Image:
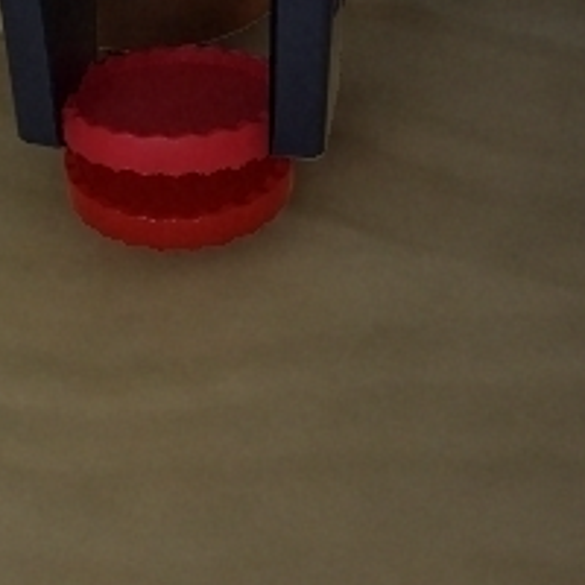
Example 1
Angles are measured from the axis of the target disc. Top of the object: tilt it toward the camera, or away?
Toward
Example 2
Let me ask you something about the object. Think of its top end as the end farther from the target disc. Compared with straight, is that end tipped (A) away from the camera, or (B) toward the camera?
A
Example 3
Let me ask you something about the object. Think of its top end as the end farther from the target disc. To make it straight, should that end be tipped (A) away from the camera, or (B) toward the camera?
B
